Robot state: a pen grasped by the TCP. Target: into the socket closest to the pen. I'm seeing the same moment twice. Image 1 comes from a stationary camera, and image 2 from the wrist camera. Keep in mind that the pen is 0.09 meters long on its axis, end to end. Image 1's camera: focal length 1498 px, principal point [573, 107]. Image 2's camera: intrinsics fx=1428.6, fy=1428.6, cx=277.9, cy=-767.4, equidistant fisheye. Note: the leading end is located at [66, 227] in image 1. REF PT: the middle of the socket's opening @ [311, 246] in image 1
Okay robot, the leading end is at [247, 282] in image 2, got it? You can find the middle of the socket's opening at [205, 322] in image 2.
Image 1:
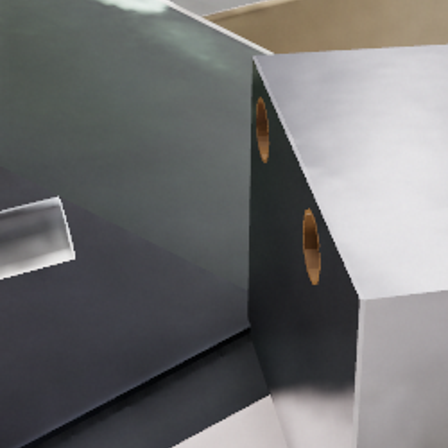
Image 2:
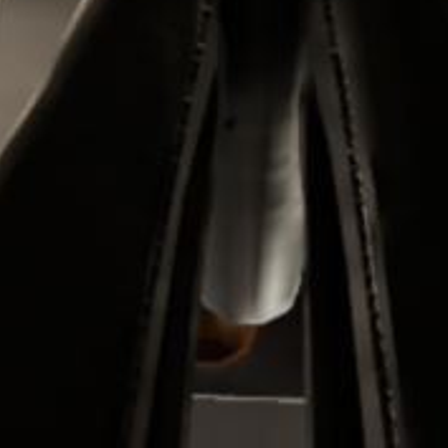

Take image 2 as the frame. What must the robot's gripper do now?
Swing the pen's tail end 11.1° down in the image, pivoting on its leading end. Move the pen 3.8 mm left and 5.3 mm up in the image. Then push it straight in.
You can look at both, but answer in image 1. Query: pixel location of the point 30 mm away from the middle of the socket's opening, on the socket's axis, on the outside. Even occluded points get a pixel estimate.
[109, 268]
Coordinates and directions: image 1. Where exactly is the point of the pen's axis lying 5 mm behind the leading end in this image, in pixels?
[31, 236]
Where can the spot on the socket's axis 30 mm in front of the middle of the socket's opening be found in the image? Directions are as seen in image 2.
[207, 247]
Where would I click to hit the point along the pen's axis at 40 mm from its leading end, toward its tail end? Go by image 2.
[263, 37]
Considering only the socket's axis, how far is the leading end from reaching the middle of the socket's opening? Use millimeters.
35.4 mm
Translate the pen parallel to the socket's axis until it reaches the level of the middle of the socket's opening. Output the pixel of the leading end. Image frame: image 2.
[237, 364]
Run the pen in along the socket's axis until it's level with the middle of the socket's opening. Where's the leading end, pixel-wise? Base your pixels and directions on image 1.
[306, 204]
